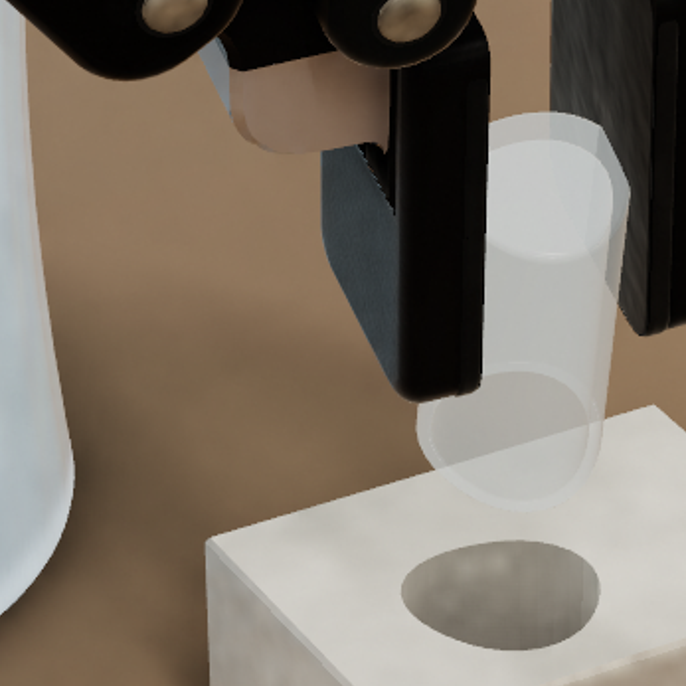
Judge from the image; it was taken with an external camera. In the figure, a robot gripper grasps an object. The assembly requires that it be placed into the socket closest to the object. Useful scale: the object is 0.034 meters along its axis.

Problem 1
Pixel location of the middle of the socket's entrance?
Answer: (504, 593)
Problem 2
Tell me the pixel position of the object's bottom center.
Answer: (512, 434)
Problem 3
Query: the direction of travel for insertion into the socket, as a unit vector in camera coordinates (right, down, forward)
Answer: [0.00, 0.82, 0.57]
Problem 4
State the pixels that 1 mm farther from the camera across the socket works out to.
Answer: 6.4
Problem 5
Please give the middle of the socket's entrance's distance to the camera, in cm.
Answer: 44.7 cm
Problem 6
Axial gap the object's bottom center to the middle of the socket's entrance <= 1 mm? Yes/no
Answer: no
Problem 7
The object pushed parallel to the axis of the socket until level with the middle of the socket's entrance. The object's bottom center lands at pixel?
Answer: (512, 594)
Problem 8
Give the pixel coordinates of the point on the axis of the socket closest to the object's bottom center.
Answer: (504, 433)
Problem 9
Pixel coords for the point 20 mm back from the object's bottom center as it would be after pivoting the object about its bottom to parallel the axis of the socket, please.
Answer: (513, 225)
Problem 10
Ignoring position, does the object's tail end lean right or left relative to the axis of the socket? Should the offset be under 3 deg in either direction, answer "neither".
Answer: right
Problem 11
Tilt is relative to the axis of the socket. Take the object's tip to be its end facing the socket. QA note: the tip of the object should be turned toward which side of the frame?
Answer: Right
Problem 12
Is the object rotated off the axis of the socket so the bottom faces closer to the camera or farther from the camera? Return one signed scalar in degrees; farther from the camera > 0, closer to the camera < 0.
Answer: 23
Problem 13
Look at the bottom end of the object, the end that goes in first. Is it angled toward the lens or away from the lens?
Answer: away
